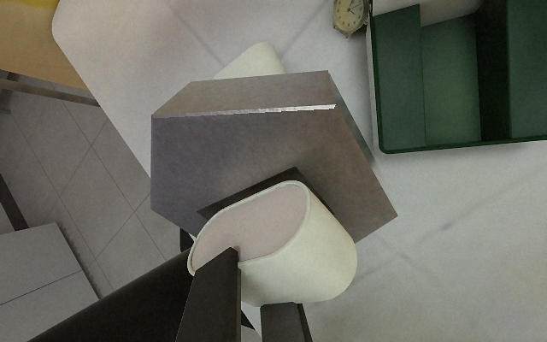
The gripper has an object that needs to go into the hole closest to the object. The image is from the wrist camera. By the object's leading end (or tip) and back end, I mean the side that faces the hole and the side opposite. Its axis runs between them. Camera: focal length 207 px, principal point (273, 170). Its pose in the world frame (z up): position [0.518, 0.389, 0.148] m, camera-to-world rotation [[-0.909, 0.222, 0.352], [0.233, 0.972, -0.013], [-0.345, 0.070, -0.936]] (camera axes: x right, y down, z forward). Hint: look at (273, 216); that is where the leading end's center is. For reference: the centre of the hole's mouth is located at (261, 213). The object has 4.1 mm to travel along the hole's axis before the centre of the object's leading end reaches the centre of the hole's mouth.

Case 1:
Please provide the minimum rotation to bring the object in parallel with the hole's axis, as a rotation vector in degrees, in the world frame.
[-1, 0, 0]
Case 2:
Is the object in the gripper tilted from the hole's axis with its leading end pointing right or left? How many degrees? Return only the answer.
right, 1 deg
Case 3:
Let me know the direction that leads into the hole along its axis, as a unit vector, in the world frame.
[0.00, -0.63, -0.78]
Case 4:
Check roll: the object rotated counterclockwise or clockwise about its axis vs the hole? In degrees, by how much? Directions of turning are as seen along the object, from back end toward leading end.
counterclockwise, 2 deg
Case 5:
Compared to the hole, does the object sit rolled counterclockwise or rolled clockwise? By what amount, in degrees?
counterclockwise, 2 deg
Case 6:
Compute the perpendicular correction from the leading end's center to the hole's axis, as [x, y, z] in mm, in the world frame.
[8.3, -0.1, 0.1]
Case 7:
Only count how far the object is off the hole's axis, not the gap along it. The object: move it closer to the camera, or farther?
Farther
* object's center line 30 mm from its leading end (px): (264, 268)
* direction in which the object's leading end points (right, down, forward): [0.13, -0.66, 0.74]
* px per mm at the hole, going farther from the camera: 1.0
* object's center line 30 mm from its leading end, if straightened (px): (265, 268)
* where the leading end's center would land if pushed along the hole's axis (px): (273, 211)
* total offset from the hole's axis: 8 mm
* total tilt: 1 deg
